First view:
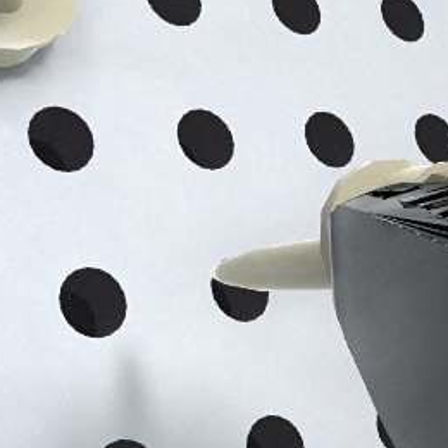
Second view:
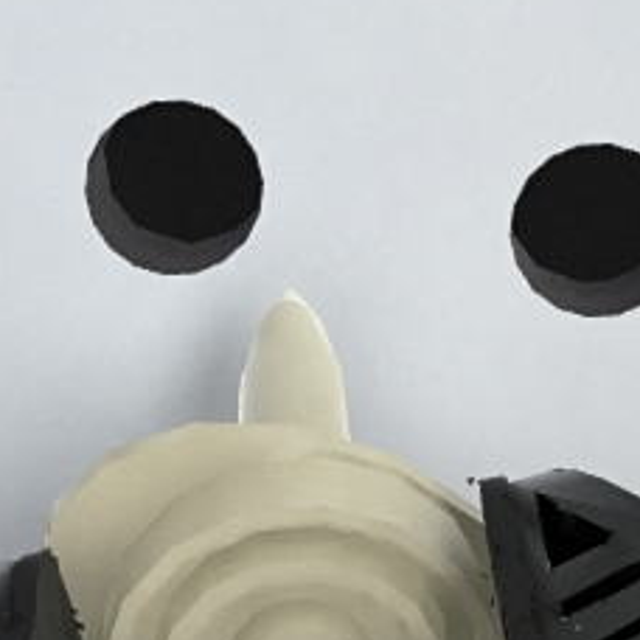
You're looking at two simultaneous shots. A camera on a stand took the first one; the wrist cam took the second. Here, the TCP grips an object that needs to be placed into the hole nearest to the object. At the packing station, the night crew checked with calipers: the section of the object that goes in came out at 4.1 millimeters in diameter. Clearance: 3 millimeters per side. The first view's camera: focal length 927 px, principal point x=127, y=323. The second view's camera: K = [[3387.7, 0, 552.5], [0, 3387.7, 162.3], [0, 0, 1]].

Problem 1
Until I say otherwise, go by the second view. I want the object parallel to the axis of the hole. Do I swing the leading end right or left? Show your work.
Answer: Leading end at x=288, y=287
30 mm back along its center line: x=298, y=582
If it were straight, that would be at x=257, y=413
The difference has a component of 37.2 px right
At about 22.69 px/mm, that's 37.2 / 22.69 = 1.6 mm
Its rear end leans asin(1.6 / 30) = 3° that way, so its leading end points left
Final answer: Right
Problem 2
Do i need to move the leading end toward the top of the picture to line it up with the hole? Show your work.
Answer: Leading end at x=288, y=287, hole at x=174, y=187
Gap along the axis ≈ 17.3 mm
Pushed straight in, it lands at x=301, y=231
Its miss has a component of 44.6 px toward the bottom of the picture
Scale that way ≈ 17.16 px/mm
Offset = 44.6 / 17.16 = 2.6 mm
Final answer: Yes
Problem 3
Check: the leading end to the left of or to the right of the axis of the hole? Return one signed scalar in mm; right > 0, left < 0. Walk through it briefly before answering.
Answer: Leading end at x=288, y=287, hole at x=174, y=187
Gap along the axis ≈ 17.3 mm
Pushed straight in, it lands at x=301, y=231
Its miss has a component of 127.0 px right
Scale that way ≈ 17.43 px/mm
Offset = 127.0 / 17.43 = 7.3 mm
Final answer: 7.3
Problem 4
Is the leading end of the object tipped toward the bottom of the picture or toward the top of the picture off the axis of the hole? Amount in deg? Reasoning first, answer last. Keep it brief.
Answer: Leading end at x=288, y=287
30 mm back along its center line: x=298, y=582
If it were straight, that would be at x=257, y=413
The difference has a component of 175.3 px toward the bottom of the picture
At about 22.06 px/mm, that's 175.3 / 22.06 = 7.9 mm
Its rear end leans asin(7.9 / 30) = 15° that way, so its leading end points toward the top of the picture
Final answer: 15° up
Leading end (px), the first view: x=204, y=273
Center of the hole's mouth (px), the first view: x=93, y=302
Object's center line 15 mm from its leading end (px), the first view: x=284, y=267
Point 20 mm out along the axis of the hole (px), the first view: x=159, y=256
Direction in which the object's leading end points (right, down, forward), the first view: [-0.53, 0.00, 0.85]
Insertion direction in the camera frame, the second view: [-0.03, -0.15, 0.99]
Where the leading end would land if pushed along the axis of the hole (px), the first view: x=143, y=310
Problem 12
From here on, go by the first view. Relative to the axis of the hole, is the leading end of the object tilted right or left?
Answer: Left
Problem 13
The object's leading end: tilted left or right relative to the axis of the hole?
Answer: Left
